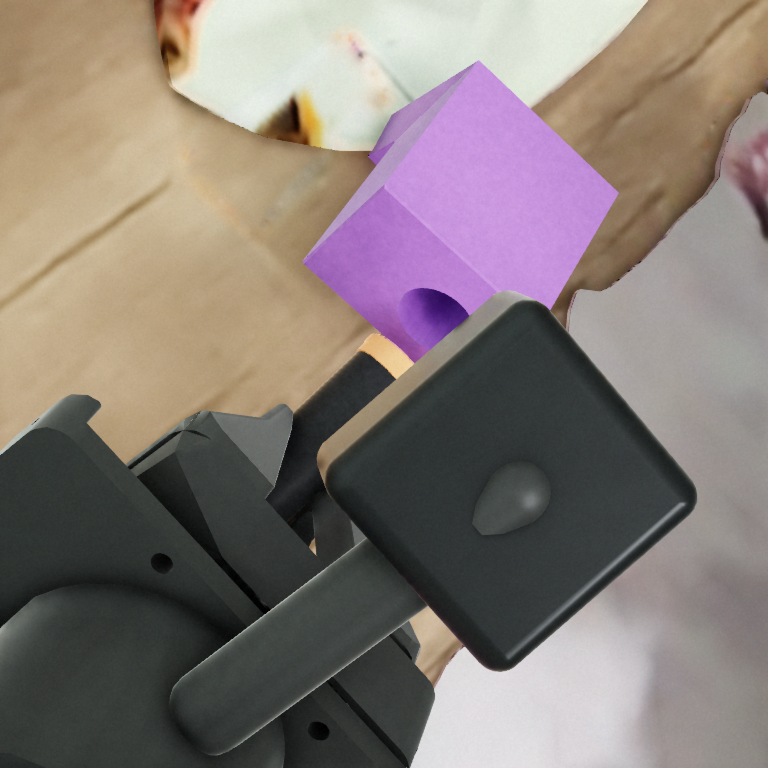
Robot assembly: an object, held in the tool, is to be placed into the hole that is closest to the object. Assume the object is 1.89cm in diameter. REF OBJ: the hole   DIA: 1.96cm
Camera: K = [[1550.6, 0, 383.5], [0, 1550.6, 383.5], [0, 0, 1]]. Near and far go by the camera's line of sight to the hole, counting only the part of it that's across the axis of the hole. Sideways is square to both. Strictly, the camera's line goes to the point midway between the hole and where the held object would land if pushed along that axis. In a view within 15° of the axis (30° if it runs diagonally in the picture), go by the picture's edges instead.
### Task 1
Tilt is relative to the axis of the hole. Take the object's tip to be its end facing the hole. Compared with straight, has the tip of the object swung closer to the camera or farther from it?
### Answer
closer

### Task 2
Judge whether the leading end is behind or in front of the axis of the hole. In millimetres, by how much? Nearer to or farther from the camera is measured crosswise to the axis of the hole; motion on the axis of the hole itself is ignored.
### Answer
behind, 12 mm

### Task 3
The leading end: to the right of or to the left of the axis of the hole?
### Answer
left

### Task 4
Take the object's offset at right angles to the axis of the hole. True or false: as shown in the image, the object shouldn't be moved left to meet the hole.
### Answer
True

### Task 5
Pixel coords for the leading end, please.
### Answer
[400, 361]

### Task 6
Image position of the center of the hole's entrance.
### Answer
[435, 321]

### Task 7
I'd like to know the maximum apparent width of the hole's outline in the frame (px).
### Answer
84 px

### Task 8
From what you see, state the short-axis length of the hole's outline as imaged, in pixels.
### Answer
57 px

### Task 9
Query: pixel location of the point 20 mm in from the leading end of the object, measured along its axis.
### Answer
[340, 419]

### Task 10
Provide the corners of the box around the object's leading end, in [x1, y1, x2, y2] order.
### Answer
[372, 332, 429, 391]

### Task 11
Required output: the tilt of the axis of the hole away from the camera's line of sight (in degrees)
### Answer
47.8 degrees

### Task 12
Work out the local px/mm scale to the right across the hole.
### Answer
4.3

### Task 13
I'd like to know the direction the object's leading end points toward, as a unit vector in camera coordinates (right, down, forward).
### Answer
[0.70, -0.67, 0.23]

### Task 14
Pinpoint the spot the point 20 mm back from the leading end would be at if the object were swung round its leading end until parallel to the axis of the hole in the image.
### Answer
[363, 417]
